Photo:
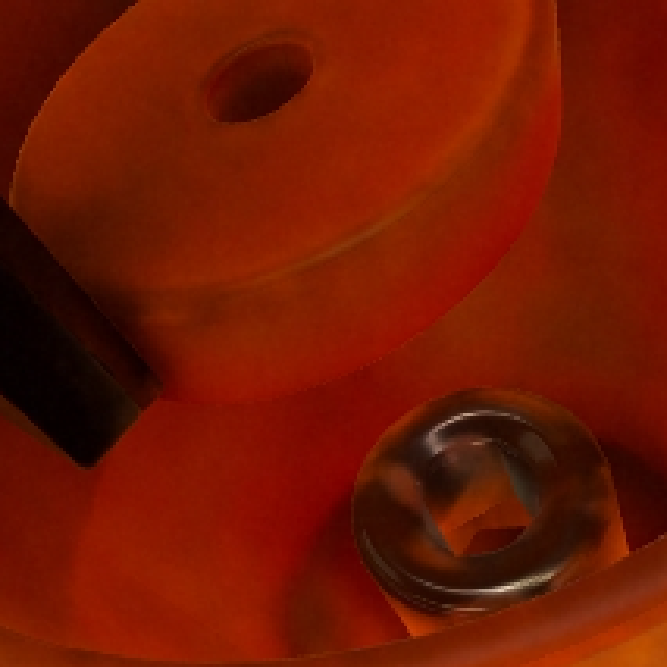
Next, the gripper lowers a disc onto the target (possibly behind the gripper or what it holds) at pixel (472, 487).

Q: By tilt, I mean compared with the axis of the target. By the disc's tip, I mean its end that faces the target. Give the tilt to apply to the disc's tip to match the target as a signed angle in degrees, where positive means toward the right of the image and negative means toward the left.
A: -2°
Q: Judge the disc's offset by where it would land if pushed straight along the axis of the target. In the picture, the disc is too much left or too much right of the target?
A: Too much left
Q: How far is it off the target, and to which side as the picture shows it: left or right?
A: 3.8 mm to the left
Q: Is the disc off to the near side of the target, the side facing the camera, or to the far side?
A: far
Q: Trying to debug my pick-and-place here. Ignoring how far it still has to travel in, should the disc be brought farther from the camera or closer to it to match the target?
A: Closer
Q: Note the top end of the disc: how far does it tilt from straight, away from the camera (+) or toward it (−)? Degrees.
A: 2°
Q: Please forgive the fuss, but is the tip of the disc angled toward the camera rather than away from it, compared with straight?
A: Yes
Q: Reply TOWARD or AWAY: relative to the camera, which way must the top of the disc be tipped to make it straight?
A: TOWARD
